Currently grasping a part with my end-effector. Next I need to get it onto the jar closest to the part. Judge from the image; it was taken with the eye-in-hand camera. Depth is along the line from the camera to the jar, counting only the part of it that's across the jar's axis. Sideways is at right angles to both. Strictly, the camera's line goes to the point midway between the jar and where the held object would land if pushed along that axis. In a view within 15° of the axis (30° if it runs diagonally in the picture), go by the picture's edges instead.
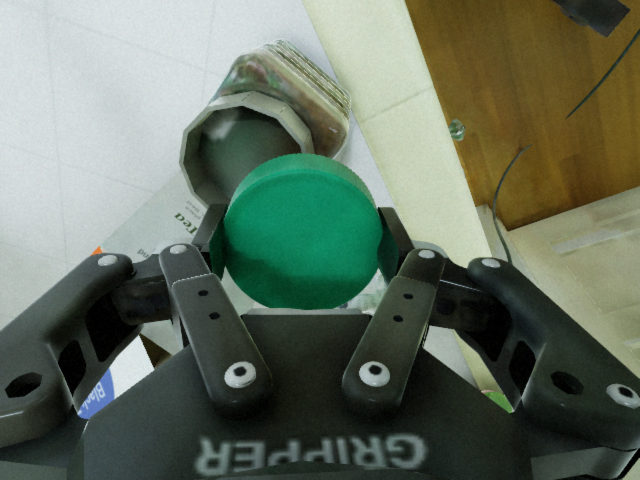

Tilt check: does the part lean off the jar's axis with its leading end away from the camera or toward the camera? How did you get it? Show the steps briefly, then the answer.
Leading end at (303, 226)
20 mm back along its center line: (303, 248)
If it were straight, that would be at (296, 251)
The difference has a component of 6.0 px toward the camera
At about 2.06 px/mm, that's 6.0 / 2.06 = 2.9 mm
Its back end leans asin(2.9 / 20) = 8° that way, so its leading end points away from the camera
So: away
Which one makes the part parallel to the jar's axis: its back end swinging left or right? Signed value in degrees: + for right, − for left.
-5
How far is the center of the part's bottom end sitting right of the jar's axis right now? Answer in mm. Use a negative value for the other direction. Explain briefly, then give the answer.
Leading end at (303, 226), jar at (244, 170)
Gap along the axis ≈ 9.7 mm
Pushed straight on, it lands at (306, 216)
Its miss has a component of 75.4 px right
Scale that way ≈ 2.22 px/mm
Offset = 75.4 / 2.22 = 34.0 mm
So: 34.0
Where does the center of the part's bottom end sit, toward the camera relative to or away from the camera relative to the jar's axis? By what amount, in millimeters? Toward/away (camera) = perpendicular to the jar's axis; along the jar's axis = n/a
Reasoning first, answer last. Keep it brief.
Leading end at (303, 226), jar at (244, 170)
Gap along the axis ≈ 9.7 mm
Pushed straight on, it lands at (306, 216)
Its miss has a component of 15.0 px away from the camera
Scale that way ≈ 1.93 px/mm
Offset = 15.0 / 1.93 = 7.8 mm
So: away, 7.8 mm
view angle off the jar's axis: 28°
